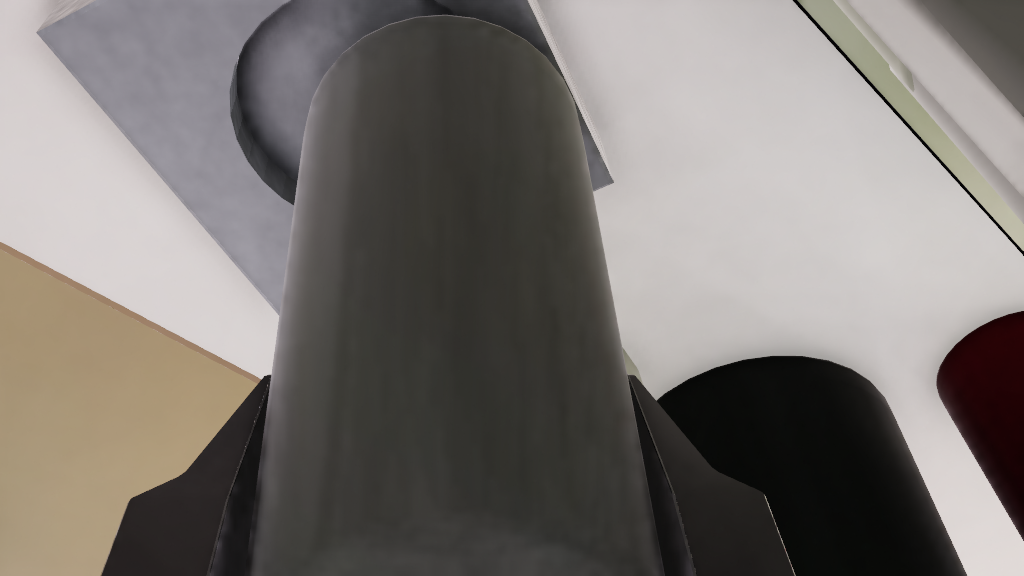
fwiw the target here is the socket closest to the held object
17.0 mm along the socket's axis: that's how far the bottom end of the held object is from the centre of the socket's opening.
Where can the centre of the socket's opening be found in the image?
(371, 116)

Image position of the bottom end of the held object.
(444, 141)

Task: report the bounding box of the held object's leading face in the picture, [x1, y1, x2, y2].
[308, 12, 577, 248]

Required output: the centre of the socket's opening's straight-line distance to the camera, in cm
23.4 cm

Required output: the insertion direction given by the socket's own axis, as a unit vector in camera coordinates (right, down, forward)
[-0.08, -0.63, 0.77]

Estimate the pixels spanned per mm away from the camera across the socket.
3.7

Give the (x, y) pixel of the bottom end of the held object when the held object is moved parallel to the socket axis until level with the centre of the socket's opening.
(442, 105)

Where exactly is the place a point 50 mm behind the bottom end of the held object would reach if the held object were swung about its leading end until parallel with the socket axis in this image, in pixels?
(451, 277)

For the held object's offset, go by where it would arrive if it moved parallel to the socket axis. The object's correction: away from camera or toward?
Away from the camera.

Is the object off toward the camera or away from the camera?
toward the camera

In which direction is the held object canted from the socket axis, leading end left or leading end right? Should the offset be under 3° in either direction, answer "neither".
neither

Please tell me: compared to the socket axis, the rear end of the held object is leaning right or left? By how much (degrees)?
left, 1°
